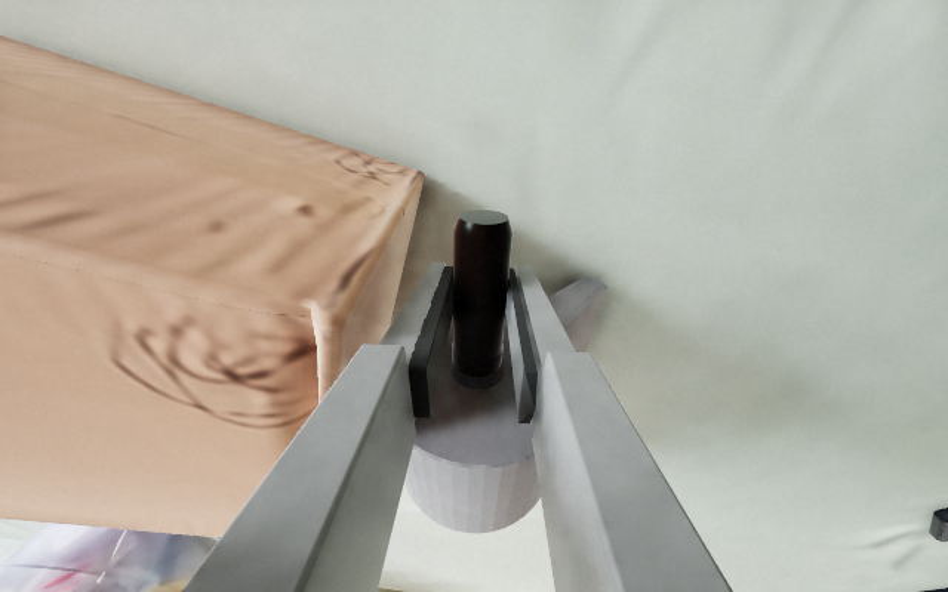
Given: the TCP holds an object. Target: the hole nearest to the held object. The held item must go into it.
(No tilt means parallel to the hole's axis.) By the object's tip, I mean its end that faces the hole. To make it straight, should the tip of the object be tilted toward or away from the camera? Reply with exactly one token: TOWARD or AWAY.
AWAY
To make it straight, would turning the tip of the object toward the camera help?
No
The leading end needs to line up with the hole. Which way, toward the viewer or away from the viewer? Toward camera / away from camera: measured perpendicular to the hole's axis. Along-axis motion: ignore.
away
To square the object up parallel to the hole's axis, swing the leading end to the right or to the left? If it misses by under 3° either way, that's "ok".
ok
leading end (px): [477, 358]
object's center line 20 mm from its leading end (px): [479, 308]
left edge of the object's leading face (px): [452, 356]
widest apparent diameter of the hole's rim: 56 px
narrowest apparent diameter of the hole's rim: 43 px
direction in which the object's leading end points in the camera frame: [-0.03, 0.84, 0.53]
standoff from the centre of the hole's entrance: 7.5 mm
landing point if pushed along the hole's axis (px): [476, 373]
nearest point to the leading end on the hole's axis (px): [478, 351]
